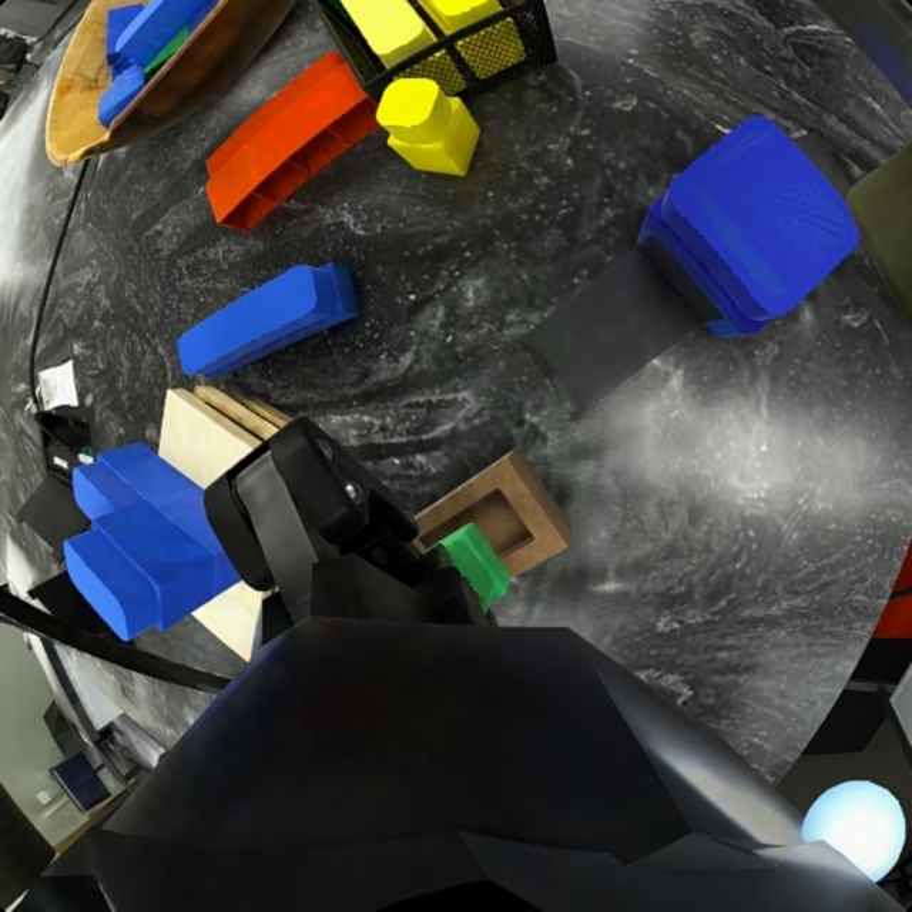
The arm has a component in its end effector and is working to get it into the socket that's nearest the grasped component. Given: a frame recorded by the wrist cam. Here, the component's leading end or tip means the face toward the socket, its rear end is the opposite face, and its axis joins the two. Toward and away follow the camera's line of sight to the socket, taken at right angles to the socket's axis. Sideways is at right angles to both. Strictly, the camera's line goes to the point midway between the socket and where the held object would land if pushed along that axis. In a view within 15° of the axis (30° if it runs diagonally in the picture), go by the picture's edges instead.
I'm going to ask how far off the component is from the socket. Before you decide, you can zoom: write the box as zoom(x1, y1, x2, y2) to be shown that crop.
zoom(220, 450, 520, 750)
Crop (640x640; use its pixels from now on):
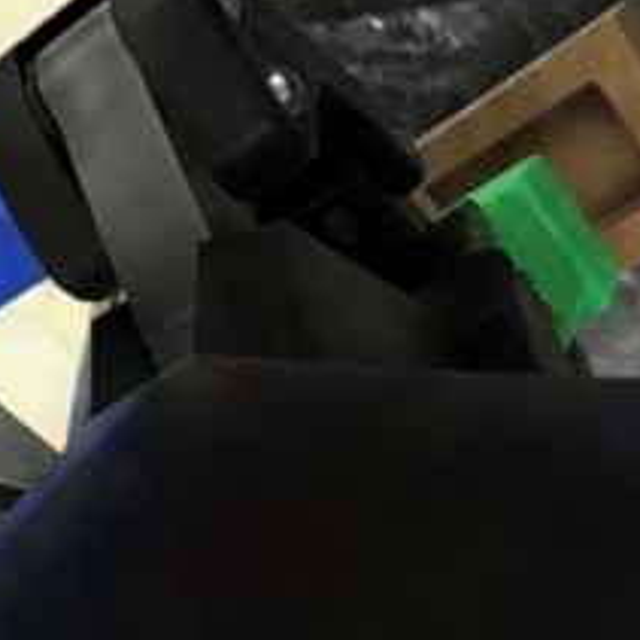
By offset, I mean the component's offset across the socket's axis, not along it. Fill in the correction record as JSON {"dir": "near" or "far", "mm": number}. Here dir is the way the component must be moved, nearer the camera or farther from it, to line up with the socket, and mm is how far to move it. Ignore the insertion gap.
{"dir": "near", "mm": 9.9}
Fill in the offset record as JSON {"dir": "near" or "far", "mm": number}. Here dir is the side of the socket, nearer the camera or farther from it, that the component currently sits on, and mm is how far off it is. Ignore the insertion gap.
{"dir": "far", "mm": 9.9}
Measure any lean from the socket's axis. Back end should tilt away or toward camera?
away
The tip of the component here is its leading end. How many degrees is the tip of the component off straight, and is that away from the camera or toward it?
6°, away from the camera
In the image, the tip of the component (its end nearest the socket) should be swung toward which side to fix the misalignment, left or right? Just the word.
right
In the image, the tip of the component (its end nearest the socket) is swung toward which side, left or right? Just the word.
left
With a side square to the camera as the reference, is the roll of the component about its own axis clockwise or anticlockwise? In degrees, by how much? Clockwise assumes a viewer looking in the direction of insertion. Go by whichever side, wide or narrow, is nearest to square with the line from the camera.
Clockwise, 24°
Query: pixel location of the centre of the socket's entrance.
(527, 200)
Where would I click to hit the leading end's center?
(464, 280)
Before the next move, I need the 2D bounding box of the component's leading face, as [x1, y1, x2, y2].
[321, 151, 622, 389]
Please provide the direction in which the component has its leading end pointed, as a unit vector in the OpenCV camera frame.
[0.22, -0.15, 0.96]
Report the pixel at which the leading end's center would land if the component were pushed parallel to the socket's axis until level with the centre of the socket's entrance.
(504, 226)
